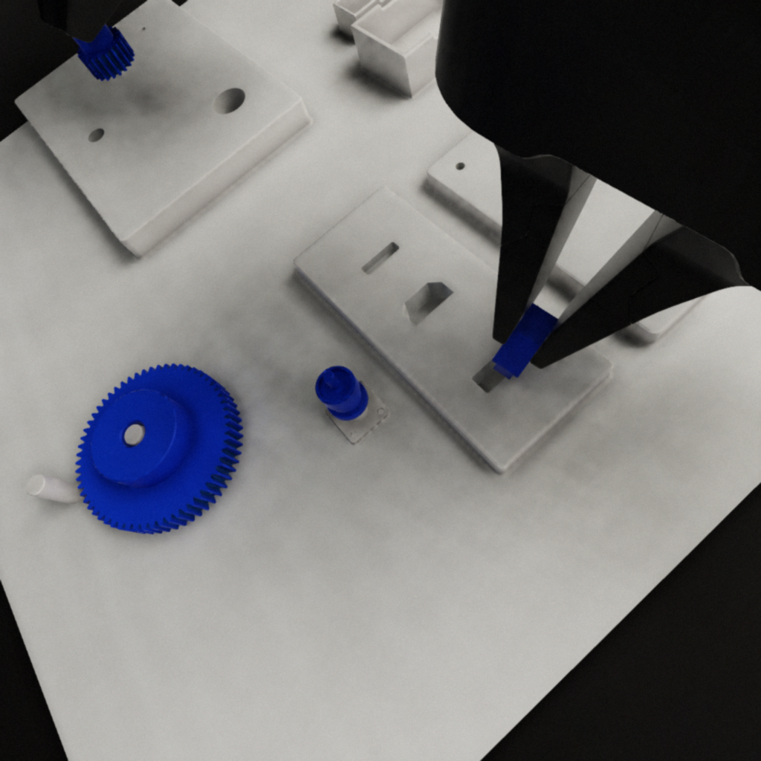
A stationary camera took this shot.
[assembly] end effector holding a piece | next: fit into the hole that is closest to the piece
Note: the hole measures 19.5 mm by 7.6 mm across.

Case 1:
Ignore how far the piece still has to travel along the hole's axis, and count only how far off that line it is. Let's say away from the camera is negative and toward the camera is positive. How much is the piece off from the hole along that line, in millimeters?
-4.2 mm
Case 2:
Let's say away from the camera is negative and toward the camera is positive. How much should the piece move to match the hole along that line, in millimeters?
+4.2 mm
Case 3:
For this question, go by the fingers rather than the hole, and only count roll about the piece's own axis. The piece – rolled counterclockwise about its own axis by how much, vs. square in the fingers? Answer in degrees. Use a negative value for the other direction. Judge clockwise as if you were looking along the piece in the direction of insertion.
-1
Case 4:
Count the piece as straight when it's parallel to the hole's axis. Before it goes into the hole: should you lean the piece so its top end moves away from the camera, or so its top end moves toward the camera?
away
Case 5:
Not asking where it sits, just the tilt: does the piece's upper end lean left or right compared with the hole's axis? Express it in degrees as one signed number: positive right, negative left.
+11
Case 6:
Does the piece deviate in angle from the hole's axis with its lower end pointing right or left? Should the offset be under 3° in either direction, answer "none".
Left
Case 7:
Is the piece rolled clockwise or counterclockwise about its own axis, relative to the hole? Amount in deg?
12° counterclockwise
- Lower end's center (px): (516, 352)
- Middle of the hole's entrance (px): (500, 366)
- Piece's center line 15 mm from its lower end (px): (527, 337)
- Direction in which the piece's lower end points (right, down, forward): [0.05, 0.25, 0.97]
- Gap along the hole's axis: 1.6 mm
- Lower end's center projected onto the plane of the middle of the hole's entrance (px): (516, 354)
